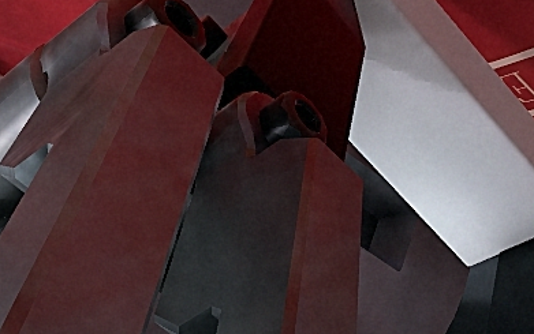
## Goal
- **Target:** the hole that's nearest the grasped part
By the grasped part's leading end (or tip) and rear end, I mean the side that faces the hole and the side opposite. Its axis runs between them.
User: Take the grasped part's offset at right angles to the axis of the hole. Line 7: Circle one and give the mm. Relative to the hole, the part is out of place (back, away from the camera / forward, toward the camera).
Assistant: Forward, toward the camera, 4 mm

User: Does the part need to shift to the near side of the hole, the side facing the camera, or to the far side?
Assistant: far

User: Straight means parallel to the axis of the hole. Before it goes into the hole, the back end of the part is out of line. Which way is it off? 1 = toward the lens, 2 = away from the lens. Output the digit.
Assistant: 2

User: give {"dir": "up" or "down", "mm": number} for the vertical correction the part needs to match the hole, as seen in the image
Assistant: {"dir": "up", "mm": 1}

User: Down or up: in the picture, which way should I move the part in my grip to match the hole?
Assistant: up

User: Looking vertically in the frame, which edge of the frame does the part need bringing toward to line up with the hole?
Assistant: The top edge

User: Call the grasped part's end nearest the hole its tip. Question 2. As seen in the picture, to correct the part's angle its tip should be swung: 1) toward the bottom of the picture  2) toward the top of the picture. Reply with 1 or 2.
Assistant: 2

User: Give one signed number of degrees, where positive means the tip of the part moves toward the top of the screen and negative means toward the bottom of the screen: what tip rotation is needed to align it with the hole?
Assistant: 6

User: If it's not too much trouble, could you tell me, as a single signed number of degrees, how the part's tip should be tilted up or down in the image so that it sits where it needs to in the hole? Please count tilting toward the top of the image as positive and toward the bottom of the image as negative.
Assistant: +6°

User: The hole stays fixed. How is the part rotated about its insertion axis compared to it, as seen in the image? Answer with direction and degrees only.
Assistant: clockwise 11 degrees

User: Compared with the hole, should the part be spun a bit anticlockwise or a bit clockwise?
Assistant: anticlockwise
